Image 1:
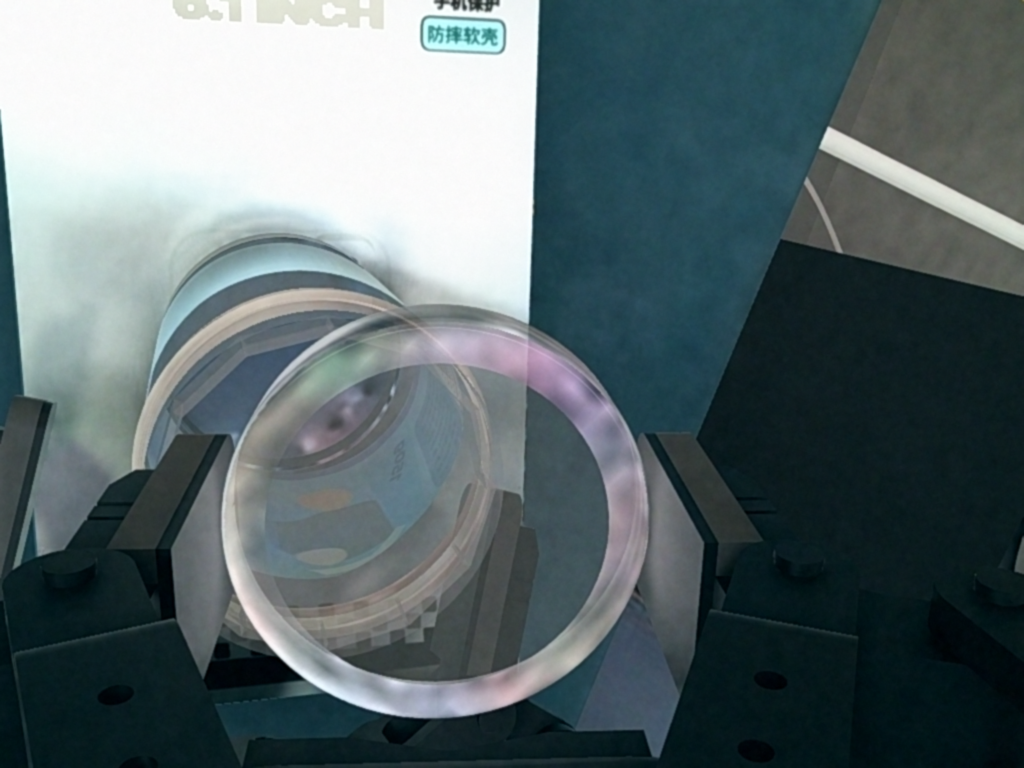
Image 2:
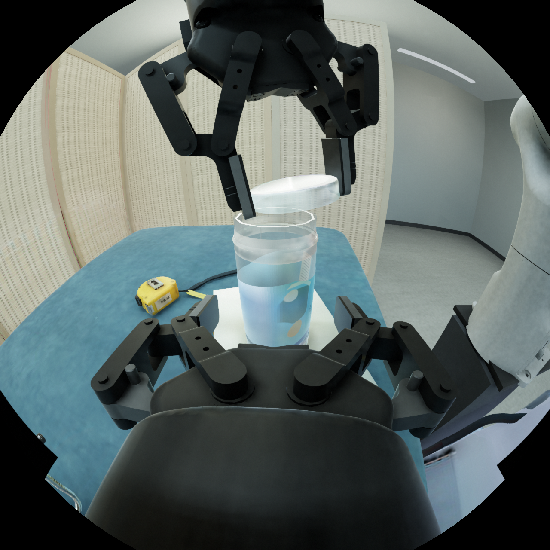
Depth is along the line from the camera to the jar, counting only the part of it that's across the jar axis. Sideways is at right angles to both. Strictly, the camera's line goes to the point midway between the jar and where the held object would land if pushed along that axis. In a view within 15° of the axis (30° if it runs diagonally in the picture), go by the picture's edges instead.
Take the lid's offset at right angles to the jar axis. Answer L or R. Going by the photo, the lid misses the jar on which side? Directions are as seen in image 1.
R
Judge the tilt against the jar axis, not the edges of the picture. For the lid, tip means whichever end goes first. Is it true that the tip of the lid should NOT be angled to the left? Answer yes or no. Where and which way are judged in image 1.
no
